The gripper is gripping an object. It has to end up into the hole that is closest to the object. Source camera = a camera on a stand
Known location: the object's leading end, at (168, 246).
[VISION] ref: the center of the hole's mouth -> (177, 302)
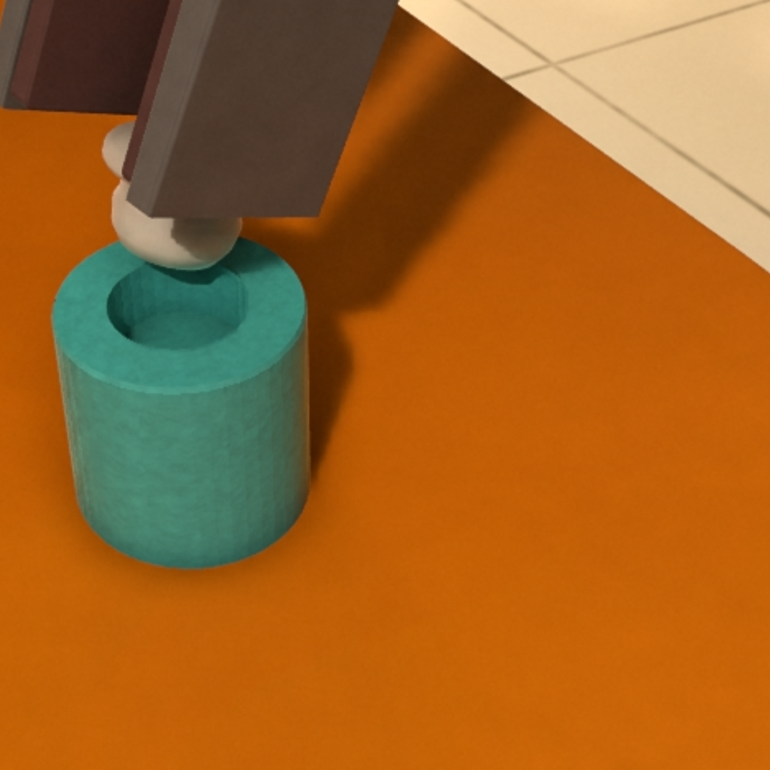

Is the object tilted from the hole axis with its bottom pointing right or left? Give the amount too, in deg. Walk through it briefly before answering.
Bottom at (168, 246)
10 mm back along its center line: (190, 155)
If it were straight, that would be at (161, 164)
The difference has a component of 30.3 px right
At about 10.31 px/mm, that's 30.3 / 10.31 = 2.9 mm
Its top leans asin(2.9 / 10) = 17° that way, so its bottom points left
Answer: 17 deg left
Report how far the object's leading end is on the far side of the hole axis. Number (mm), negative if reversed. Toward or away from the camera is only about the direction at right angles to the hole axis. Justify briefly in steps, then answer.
Bottom at (168, 246), hole at (177, 302)
Gap along the axis ≈ 2.4 mm
Pushed straight in, it lands at (169, 265)
Its miss has a component of 37.0 px away from the camera
Scale that way ≈ 6.22 px/mm
Offset = 37.0 / 6.22 = 5.9 mm
Answer: 5.9
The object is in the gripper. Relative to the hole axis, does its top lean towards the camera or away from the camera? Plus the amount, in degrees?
12 deg away
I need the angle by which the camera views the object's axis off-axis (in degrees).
67
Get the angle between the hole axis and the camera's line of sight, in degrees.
51
